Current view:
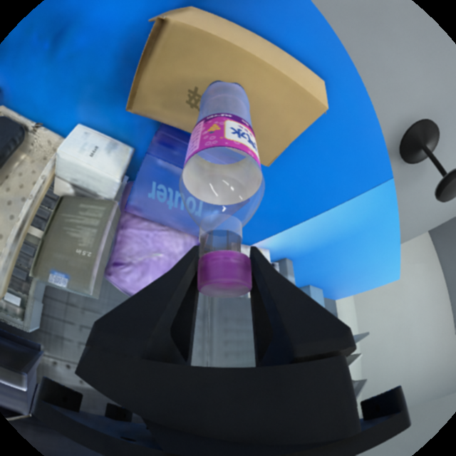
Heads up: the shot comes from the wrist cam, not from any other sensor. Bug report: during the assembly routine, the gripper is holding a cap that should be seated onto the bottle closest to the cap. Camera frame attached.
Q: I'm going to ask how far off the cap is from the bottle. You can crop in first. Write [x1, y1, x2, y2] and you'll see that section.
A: [170, 220, 270, 320]
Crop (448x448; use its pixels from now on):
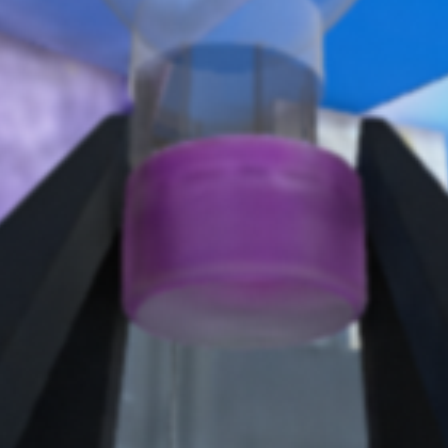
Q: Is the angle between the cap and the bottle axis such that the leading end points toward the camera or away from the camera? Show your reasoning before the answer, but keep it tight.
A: If it were straight, the cap would be seen about 68° from end-on
It's seen about 64° from end-on
Its tail end leans 68 - 64 = 4° toward the camera, so its leading end points away from the camera
So: away
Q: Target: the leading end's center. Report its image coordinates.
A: [243, 192]
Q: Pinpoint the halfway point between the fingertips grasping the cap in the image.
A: [246, 151]
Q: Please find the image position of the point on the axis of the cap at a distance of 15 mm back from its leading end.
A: [244, 303]
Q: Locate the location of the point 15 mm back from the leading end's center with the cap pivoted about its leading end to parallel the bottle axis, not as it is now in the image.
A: [243, 305]
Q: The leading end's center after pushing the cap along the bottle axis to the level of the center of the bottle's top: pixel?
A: [243, 181]
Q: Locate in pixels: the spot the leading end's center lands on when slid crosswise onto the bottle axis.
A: [224, 187]
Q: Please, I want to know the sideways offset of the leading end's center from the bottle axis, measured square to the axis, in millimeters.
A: 2.9 mm
